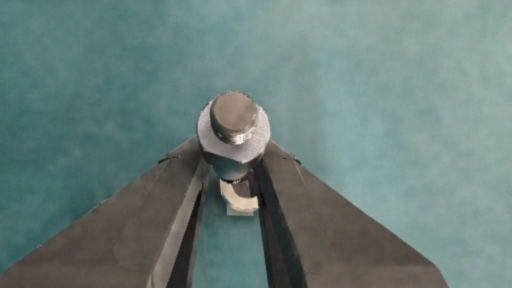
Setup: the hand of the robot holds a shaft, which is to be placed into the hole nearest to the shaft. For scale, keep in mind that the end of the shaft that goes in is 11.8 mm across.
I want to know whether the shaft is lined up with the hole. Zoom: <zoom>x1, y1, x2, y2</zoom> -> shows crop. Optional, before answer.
<zoom>160, 100, 280, 220</zoom>
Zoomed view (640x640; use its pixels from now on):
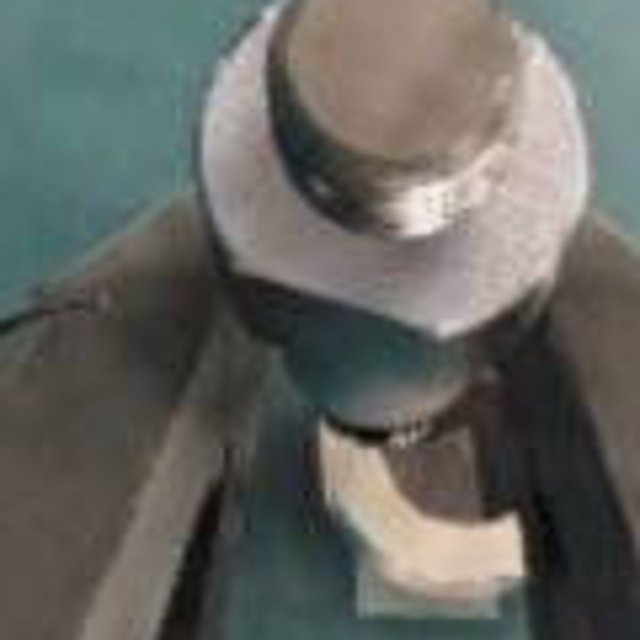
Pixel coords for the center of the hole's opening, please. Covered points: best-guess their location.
[468, 434]
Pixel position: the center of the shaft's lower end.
[380, 382]
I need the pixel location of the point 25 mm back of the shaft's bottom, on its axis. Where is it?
[385, 303]
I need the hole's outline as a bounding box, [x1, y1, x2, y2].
[377, 347, 558, 525]
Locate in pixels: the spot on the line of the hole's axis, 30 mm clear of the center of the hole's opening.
[497, 338]
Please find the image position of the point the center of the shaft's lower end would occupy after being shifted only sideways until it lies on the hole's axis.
[475, 412]
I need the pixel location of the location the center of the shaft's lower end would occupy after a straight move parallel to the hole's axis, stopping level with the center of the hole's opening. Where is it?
[378, 405]
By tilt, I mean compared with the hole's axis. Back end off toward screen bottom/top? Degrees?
Toward screen bottom, 2°
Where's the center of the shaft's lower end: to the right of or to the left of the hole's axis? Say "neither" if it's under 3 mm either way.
left
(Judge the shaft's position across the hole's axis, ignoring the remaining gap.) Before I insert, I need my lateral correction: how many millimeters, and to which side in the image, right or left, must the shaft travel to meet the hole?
7.7 mm, right
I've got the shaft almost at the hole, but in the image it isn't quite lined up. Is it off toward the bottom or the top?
top
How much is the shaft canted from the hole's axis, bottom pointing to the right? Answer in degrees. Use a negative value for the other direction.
0
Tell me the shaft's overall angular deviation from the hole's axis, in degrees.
2°
